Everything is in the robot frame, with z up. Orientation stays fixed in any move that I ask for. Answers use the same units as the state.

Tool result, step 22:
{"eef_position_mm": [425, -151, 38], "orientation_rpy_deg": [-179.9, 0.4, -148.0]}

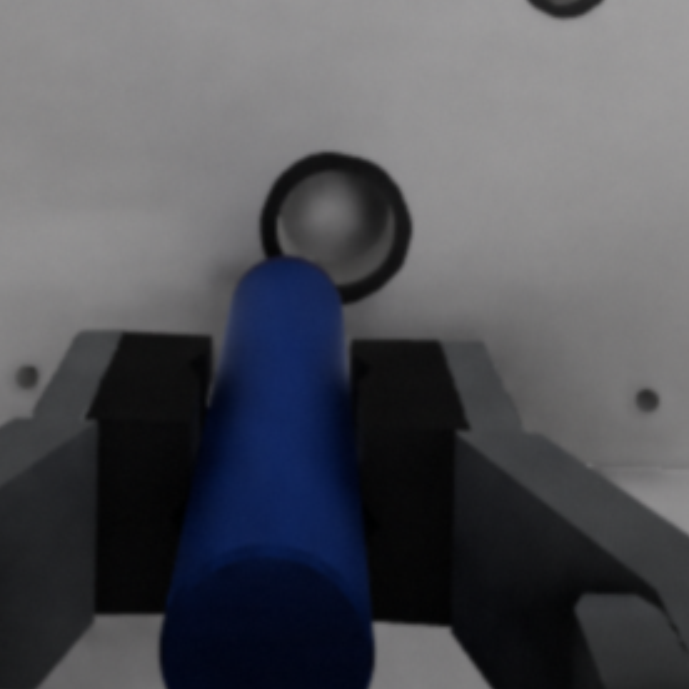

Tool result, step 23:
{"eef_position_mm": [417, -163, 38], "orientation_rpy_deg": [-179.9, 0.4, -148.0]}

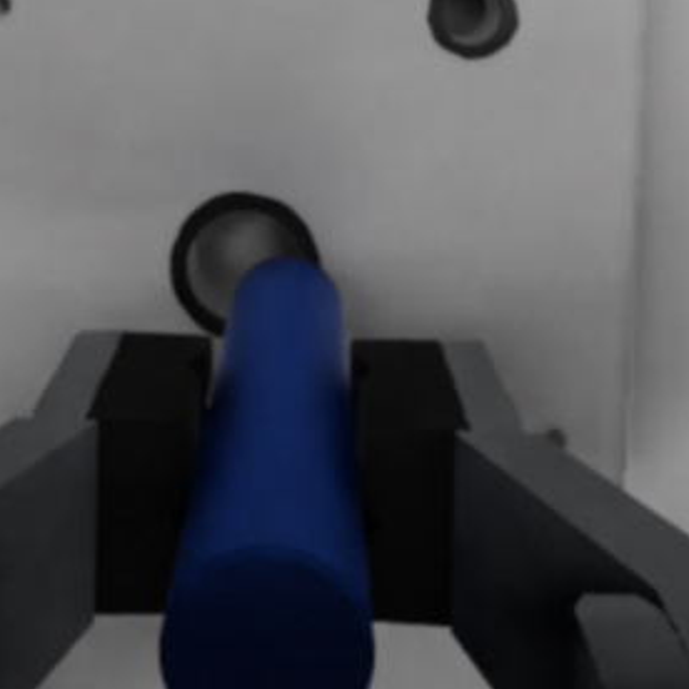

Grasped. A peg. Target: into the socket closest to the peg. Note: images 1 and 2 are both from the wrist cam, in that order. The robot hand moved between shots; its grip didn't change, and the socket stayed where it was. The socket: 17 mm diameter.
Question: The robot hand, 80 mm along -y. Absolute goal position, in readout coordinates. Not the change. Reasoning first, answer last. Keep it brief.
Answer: Now at [417, -163, 38]
Move by [0, -80, 0]
x: 417 + 0 = 417
y: -163 - 80 = -243
z: 38 + 0 = 38
Answer: [417, -243, 38]
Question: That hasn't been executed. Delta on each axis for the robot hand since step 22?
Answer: [-8, -12, 0]
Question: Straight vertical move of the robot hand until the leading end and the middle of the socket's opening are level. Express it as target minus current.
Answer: [0, 0, -2]
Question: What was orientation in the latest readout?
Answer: [-179.9, 0.4, -148.0]
